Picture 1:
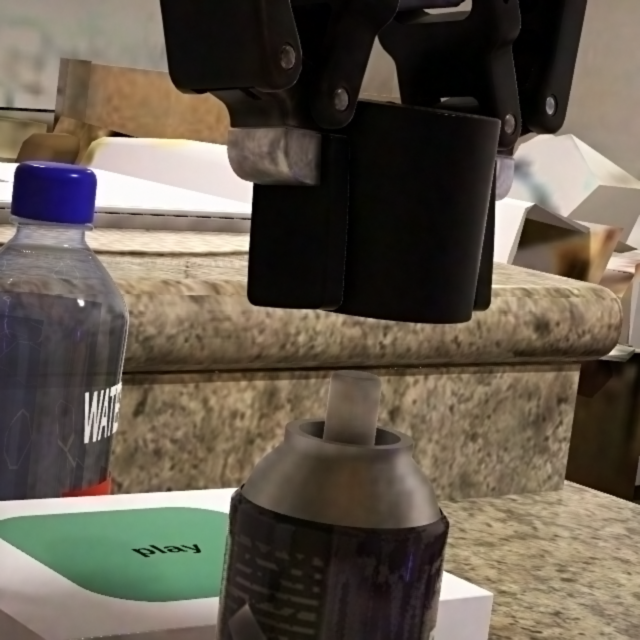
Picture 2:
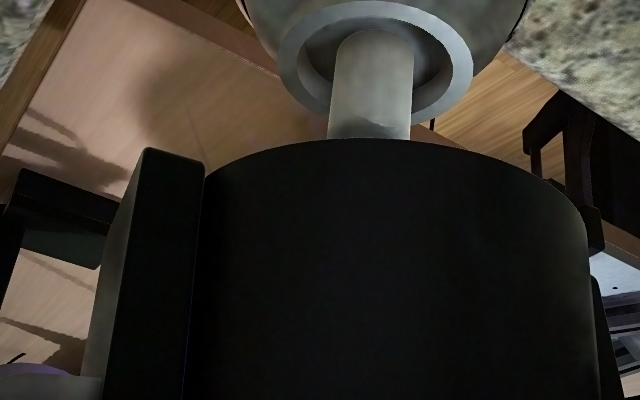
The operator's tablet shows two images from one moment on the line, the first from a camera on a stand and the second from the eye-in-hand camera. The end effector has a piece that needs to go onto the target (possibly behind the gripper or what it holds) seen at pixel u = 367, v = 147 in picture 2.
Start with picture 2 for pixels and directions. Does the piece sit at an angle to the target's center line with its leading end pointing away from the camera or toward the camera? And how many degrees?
toward, 1 degree

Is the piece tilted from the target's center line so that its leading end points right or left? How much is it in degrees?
left, 1 degree

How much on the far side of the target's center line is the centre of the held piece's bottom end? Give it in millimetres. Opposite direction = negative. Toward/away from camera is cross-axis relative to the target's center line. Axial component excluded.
-2

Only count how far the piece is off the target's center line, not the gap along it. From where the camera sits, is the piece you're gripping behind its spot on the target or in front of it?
In front

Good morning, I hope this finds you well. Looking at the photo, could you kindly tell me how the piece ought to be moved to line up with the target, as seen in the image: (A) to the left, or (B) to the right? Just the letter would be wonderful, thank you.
A

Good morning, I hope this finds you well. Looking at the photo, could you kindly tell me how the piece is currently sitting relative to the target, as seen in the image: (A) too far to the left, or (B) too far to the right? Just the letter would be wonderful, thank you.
B
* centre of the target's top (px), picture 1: (357, 374)
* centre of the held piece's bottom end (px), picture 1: (361, 303)
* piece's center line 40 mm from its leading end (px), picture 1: (385, 131)
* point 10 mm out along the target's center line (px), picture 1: (362, 331)
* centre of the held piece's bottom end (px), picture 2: (378, 245)
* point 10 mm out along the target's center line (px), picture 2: (361, 208)
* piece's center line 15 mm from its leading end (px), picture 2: (372, 356)
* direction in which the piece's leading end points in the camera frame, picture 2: [0.09, -0.87, 0.48]
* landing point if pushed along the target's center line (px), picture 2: (386, 142)
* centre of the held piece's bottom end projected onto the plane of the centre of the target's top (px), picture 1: (352, 371)
